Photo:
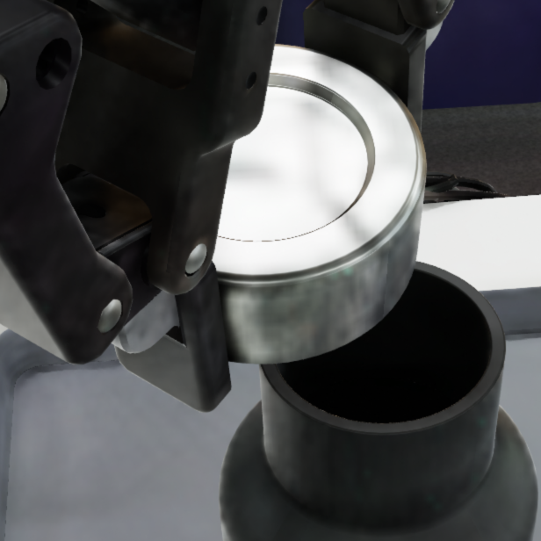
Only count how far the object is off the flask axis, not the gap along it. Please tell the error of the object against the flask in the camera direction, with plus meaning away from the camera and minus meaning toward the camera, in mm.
+1.2 mm
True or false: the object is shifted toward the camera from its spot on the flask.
False
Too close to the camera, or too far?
Too far.
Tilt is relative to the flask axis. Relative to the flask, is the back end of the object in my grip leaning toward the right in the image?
Yes
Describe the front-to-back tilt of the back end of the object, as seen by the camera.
Leaning toward the camera
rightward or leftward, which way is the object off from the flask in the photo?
leftward
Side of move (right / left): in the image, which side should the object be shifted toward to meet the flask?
Right
